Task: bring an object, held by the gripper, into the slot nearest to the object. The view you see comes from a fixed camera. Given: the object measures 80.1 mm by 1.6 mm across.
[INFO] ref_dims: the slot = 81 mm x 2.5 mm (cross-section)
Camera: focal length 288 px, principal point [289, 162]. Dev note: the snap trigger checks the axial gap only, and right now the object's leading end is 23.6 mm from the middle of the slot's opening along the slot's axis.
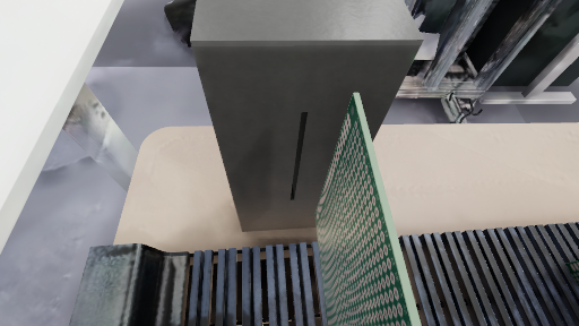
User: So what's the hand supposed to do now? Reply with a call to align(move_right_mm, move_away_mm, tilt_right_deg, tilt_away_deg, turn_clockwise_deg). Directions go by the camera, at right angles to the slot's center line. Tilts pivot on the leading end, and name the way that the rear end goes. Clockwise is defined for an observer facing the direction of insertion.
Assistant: align(-13.4, 31.7, 1, 1, 0)
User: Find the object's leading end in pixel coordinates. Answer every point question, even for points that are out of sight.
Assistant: [329, 172]
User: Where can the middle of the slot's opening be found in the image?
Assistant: [297, 166]
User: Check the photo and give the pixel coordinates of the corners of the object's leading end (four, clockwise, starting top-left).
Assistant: [352, 92], [358, 92], [317, 214], [314, 214]
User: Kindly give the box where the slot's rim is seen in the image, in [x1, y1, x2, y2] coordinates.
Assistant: [290, 112, 307, 200]
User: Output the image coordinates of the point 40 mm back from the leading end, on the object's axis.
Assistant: [348, 289]
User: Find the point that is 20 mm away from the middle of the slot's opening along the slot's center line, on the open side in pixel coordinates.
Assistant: [301, 202]
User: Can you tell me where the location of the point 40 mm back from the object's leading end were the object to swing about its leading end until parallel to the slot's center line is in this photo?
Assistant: [350, 289]
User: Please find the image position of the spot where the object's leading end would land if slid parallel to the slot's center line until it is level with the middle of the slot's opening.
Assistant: [320, 123]
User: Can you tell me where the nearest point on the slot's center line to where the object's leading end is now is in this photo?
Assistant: [301, 209]
